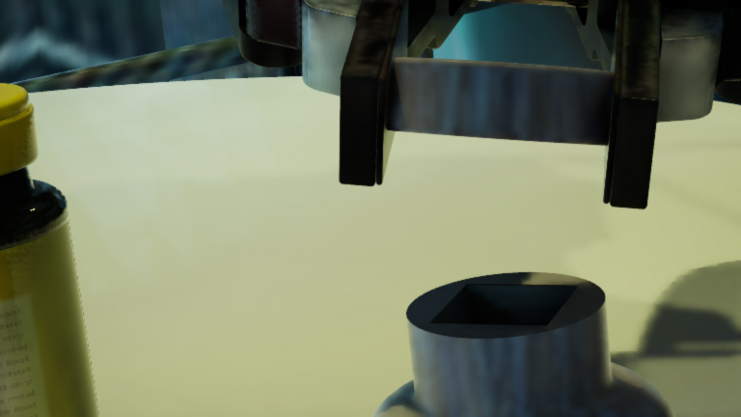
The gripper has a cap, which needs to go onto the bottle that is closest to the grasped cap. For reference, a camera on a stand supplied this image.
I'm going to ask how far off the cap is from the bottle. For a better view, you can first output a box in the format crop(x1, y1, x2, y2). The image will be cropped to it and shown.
crop(330, 10, 710, 390)
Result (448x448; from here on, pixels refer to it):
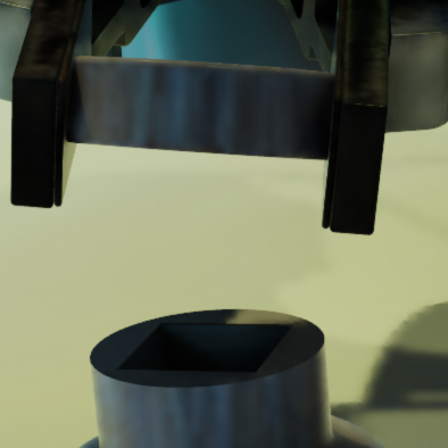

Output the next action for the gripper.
Swing the cap's tail end 9 deg left and 13 deg toward the camera, pivoting on its leading end. Shift the cap 1.6 mm left. Then guide it straight on.

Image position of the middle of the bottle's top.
(206, 346)

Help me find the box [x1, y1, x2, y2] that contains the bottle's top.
[90, 309, 325, 387]

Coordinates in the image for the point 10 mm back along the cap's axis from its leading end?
(204, 81)

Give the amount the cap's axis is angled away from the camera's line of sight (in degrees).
89 deg

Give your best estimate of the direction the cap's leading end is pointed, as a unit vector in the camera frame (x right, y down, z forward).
[-0.07, 1.00, 0.05]

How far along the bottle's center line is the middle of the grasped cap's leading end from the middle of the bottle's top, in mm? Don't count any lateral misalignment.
29.8 mm

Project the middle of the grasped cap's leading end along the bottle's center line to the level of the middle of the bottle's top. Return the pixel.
(217, 346)

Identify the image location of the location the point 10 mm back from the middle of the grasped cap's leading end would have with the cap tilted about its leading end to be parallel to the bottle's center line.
(193, 83)
